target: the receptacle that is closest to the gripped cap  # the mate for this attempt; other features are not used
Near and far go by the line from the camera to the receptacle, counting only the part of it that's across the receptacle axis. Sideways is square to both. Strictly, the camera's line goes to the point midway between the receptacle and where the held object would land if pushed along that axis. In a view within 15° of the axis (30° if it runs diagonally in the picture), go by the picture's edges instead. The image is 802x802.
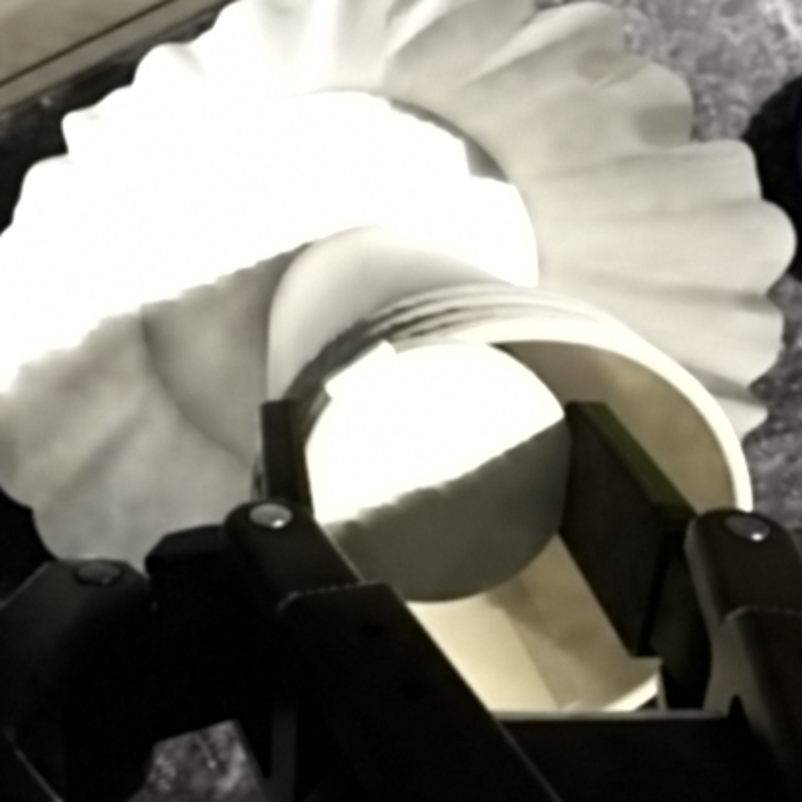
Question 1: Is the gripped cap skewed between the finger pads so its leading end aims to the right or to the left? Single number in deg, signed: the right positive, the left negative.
0
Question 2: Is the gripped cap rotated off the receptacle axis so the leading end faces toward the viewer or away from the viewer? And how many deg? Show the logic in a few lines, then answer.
If it were straight, the gripped cap would be seen about 28° from end-on
It's seen about 25° from end-on
Its rear end leans 28 - 25 = 3° toward the viewer, so its leading end points away from the viewer
=> away, 3 degrees
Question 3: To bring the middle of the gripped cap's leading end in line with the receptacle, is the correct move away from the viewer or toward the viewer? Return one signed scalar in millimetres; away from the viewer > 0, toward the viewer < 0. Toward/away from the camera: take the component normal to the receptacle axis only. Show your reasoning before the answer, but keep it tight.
Leading end at (428, 463), receptacle at (508, 557)
Gap along the axis ≈ 3.2 mm
Pushed straight in, it lands at (423, 455)
Its miss has a component of 129.4 px toward the viewer
Scale that way ≈ 5.18 px/mm
Offset = 129.4 / 5.18 = 25.0 mm
=> 25.0
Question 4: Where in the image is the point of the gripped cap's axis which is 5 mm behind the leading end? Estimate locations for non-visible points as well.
(434, 476)
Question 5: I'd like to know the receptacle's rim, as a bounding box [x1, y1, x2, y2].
[278, 340, 733, 744]
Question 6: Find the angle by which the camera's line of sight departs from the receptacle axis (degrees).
34 degrees
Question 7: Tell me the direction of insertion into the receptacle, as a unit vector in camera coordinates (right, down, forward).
[-0.05, -0.36, 0.93]
